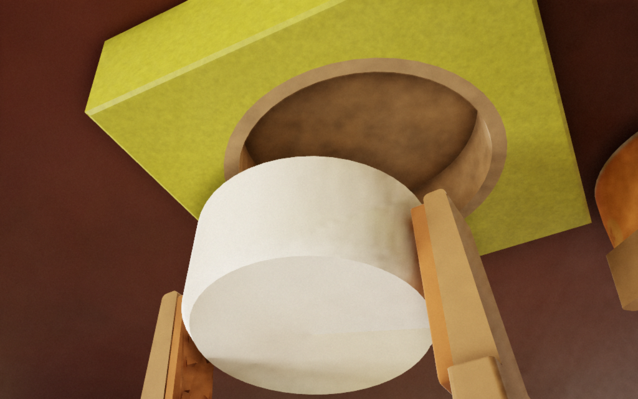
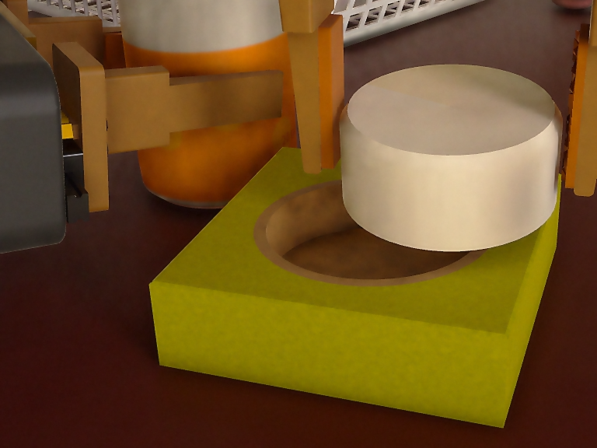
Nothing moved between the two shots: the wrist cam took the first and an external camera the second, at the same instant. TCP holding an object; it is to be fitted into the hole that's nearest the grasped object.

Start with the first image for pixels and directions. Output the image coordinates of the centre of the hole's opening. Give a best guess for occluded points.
(365, 172)
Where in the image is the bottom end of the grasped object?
(314, 244)
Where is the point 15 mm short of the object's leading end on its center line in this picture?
(312, 299)
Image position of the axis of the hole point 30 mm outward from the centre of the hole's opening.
(381, 295)
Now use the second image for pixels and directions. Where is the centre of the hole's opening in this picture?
(373, 225)
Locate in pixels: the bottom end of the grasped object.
(448, 192)
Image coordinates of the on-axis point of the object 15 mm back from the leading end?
(449, 137)
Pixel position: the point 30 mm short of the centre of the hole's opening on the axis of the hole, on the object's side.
(371, 110)
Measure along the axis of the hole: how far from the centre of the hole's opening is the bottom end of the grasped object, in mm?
7.0 mm
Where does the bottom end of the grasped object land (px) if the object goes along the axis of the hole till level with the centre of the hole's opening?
(447, 218)
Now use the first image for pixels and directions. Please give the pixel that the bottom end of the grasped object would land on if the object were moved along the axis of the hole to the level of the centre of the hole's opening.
(312, 219)
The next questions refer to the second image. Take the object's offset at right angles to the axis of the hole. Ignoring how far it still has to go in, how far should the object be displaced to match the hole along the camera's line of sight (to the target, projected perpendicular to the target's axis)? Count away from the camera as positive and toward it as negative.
-4.2 mm
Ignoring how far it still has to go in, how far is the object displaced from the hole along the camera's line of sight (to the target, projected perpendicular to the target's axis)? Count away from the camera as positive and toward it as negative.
+4.2 mm
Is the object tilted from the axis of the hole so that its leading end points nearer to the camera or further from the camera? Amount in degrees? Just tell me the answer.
6 deg further
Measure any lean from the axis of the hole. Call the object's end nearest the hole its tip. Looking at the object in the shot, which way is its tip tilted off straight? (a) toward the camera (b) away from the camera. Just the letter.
b
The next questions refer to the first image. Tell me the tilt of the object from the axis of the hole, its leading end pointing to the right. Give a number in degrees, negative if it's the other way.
3
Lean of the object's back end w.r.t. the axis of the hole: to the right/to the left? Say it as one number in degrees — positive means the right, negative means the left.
-3
